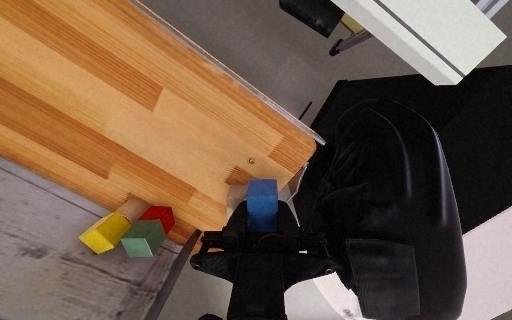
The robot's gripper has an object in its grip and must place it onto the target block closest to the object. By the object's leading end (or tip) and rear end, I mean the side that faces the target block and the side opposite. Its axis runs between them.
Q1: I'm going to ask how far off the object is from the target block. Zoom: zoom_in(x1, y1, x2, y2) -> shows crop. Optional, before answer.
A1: zoom_in(200, 120, 340, 260)
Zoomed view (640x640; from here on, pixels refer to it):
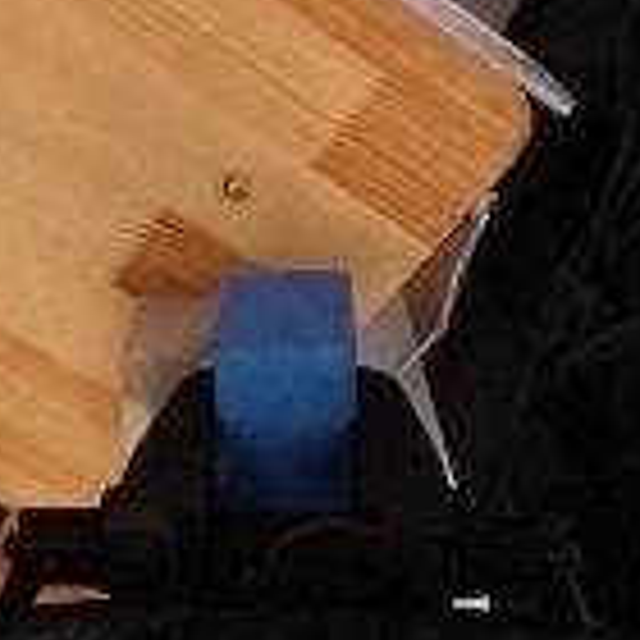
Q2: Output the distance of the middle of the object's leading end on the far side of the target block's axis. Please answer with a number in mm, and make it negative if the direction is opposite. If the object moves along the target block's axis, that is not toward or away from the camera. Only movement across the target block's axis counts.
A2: -29.0
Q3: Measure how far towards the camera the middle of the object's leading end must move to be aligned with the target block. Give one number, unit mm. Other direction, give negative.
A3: -29.0
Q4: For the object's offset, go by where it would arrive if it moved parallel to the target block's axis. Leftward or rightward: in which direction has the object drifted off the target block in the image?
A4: Rightward
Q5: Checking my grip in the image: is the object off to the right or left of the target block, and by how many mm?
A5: Right, 26.0 mm
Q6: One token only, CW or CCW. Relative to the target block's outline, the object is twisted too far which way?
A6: CCW
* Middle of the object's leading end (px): [292, 379]
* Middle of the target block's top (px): [177, 455]
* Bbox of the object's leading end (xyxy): [225, 267, 352, 479]
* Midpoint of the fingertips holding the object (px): [291, 409]
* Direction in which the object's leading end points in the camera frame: [0.07, -0.38, 0.92]
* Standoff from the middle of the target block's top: 0.8 mm
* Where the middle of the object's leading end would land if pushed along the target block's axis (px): [292, 377]
